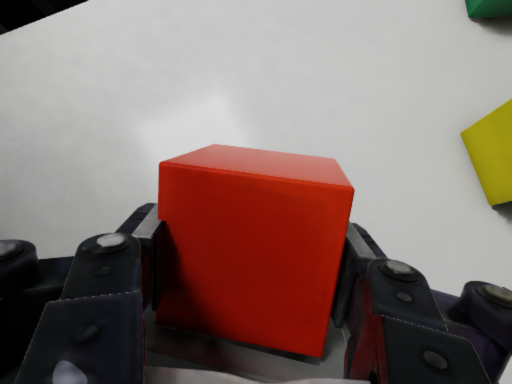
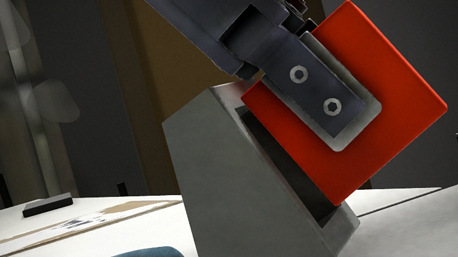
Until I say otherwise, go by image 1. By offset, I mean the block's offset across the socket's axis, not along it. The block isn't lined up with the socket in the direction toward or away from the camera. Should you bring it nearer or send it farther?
Farther
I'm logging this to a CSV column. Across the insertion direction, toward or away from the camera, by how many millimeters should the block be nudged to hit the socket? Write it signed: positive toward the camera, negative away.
-2.2
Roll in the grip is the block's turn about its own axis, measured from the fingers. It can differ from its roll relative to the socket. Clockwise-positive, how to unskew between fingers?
-10.0°
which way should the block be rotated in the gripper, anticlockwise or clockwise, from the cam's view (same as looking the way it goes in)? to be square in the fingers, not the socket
anticlockwise
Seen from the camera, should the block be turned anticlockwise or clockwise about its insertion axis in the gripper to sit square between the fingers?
Anticlockwise
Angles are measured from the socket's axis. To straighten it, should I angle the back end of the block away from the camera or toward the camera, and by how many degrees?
Away from the camera, 5.3 degrees
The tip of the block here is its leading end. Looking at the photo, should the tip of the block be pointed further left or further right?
It should be pointed further left.
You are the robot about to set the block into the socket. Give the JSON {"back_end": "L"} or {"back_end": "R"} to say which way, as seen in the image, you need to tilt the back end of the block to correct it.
{"back_end": "R"}
